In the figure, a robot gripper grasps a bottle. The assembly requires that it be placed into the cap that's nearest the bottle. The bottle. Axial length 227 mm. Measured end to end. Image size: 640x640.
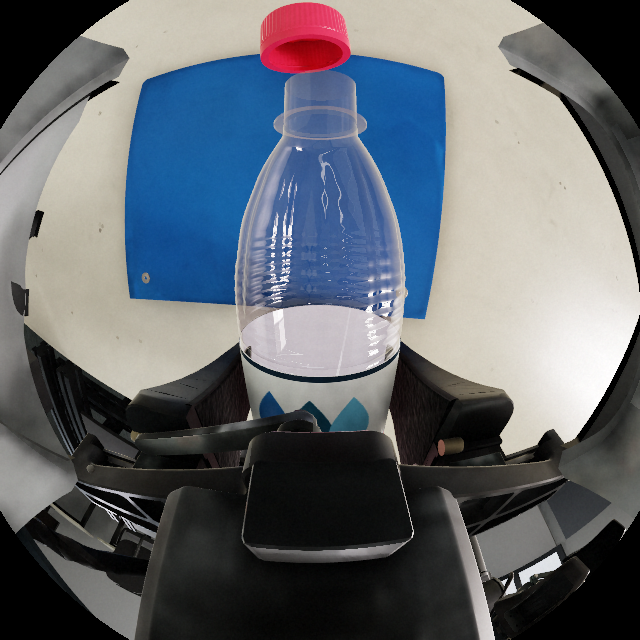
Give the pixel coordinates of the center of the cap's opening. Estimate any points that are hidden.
(305, 56)

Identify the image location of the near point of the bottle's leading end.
(320, 69)

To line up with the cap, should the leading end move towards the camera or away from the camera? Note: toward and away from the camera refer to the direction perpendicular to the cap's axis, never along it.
Towards

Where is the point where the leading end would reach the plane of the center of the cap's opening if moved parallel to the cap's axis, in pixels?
(317, 59)

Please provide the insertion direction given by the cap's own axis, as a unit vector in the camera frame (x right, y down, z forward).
[-0.07, -0.88, -0.48]

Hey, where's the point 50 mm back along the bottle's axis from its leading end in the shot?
(319, 213)

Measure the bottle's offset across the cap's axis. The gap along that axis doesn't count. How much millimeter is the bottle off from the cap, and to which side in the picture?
4.2 mm to the right

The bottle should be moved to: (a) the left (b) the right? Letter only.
a

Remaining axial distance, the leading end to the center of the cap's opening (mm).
12.9 mm

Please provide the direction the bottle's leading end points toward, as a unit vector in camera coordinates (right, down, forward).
[0.00, -0.93, -0.38]

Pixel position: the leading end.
(320, 86)

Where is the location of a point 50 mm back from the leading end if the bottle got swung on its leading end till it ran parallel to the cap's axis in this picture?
(330, 213)

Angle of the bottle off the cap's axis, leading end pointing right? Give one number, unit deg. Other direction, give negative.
4

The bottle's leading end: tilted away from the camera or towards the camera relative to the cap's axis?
Away
